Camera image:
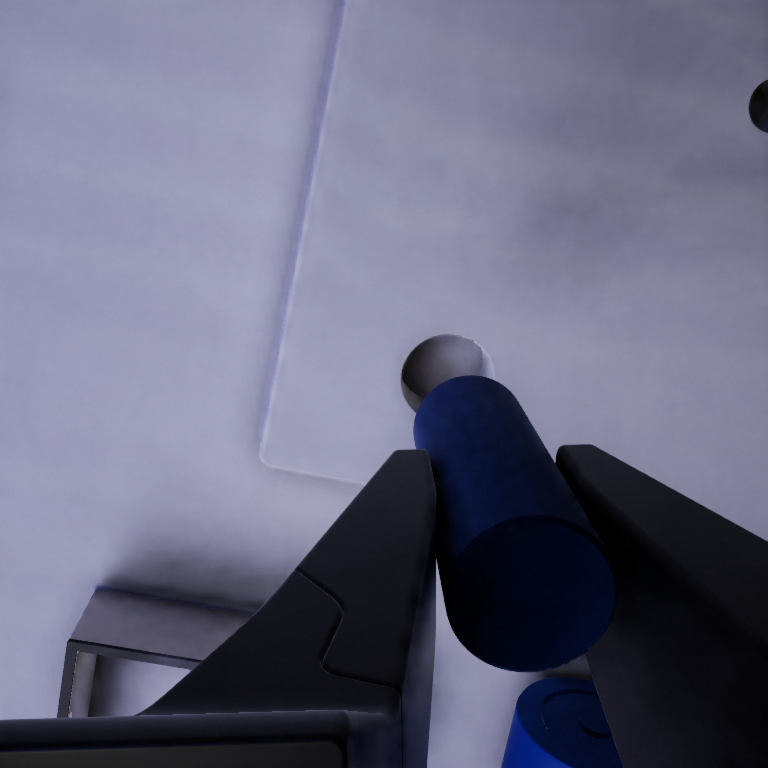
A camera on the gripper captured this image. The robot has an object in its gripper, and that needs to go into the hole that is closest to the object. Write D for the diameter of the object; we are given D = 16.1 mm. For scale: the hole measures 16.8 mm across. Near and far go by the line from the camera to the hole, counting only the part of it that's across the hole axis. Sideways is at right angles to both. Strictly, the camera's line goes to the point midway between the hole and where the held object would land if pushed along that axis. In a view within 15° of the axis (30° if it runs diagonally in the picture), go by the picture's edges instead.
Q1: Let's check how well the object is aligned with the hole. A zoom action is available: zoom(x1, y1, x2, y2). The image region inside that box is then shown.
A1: zoom(180, 180, 640, 640)
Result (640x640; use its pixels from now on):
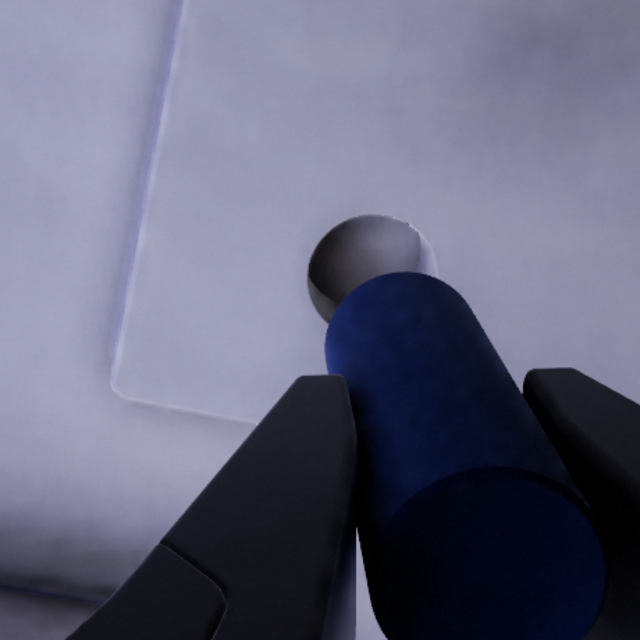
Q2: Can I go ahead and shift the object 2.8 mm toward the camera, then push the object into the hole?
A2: No. That move goes the wrong way. Move the object 2.8 mm away from the camera. Then guide it straight in.
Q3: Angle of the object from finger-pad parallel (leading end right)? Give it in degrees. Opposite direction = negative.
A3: -1
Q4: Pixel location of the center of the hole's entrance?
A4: (372, 277)
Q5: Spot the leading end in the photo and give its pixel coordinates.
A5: (401, 345)
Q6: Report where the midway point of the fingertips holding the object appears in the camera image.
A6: (416, 428)
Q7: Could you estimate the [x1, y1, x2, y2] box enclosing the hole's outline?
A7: [308, 215, 435, 337]
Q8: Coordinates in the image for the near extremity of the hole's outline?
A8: (349, 219)
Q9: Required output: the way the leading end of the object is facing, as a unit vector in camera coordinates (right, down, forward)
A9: [-0.03, -0.27, 0.96]
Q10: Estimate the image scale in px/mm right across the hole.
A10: 7.6
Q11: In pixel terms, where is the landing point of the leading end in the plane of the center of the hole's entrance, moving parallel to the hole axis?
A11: (367, 257)
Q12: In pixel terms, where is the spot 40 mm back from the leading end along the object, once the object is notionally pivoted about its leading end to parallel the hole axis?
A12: (472, 524)
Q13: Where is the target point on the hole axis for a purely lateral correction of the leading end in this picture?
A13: (407, 370)
